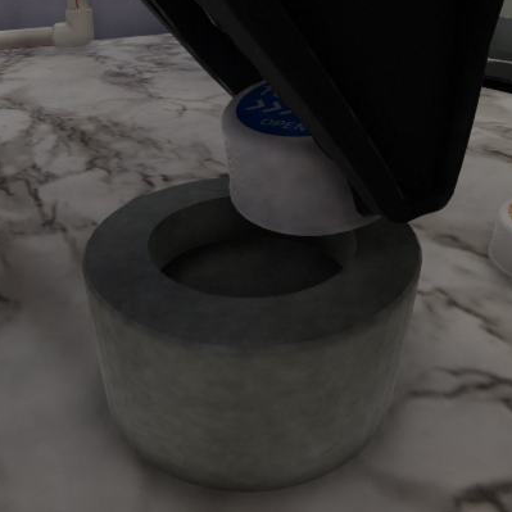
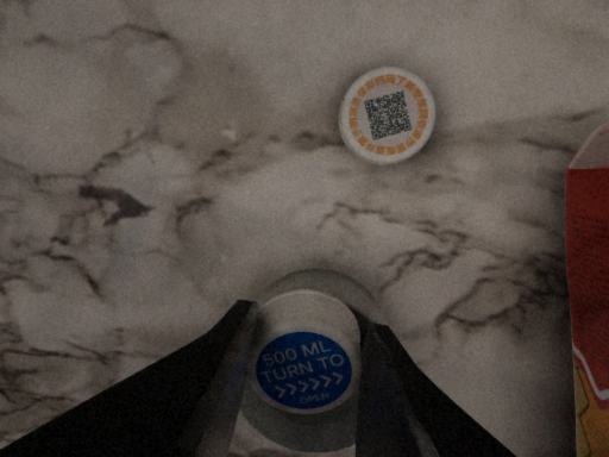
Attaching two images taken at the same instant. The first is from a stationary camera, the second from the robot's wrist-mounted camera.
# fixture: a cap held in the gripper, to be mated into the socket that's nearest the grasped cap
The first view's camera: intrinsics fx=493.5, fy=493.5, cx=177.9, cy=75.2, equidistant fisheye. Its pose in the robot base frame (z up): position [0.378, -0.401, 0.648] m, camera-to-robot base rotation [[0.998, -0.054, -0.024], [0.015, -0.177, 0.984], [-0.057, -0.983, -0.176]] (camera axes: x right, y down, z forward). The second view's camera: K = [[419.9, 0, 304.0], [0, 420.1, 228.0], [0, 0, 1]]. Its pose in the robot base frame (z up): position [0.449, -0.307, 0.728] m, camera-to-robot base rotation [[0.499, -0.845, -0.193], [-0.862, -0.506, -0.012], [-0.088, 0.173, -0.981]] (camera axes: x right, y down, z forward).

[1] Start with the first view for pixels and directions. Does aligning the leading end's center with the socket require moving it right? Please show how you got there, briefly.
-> Leading end at (319, 178), socket at (252, 237)
Gap along the axis ≈ 5.1 mm
Pushed straight in, it lands at (318, 205)
Its miss has a component of 65.9 px right
Scale that way ≈ 6.07 px/mm
Offset = 65.9 / 6.07 = 10.9 mm
Answer: No
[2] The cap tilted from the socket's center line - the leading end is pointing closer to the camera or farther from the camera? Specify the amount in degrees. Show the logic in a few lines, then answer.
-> If it were straight, the cap would be seen about 68° from end-on
It's seen about 57° from end-on
Its back end leans 68 - 57 = 11° closer to the camera, so its leading end points farther from the camera
Answer: Farther, 11°
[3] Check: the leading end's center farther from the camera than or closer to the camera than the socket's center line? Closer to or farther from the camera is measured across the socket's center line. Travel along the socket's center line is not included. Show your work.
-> The first view: leading end at (319, 178), socket at (252, 237)
The second view: leading end at (305, 336), socket at (311, 377)
Let g be the gap along the axis, d the offset away from the first view's camera, and s the offset to the right in the first view
s ≈ 10.9 mm
In the first view it looks 9.6 mm out along the axis: 0.87 g + 0.49 d - 0.04 s = 9.6
In the second view it looks -3.3 mm across the axis (right is positive): -0.82 d + 0.57 s = -3.3
Solving: g = 5.0 mm, d = 11.6 mm
Answer: Farther
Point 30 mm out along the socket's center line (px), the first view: (248, 42)
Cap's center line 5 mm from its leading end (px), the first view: (317, 153)
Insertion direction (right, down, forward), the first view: [0.06, 0.98, 0.18]
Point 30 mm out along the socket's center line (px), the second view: (302, 444)
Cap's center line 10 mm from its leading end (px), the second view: (304, 359)
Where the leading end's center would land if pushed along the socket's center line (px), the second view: (306, 329)
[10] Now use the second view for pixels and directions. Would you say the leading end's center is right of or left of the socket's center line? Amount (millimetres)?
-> Left, 3.7 mm
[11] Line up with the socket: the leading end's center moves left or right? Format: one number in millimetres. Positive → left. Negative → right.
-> -3.7
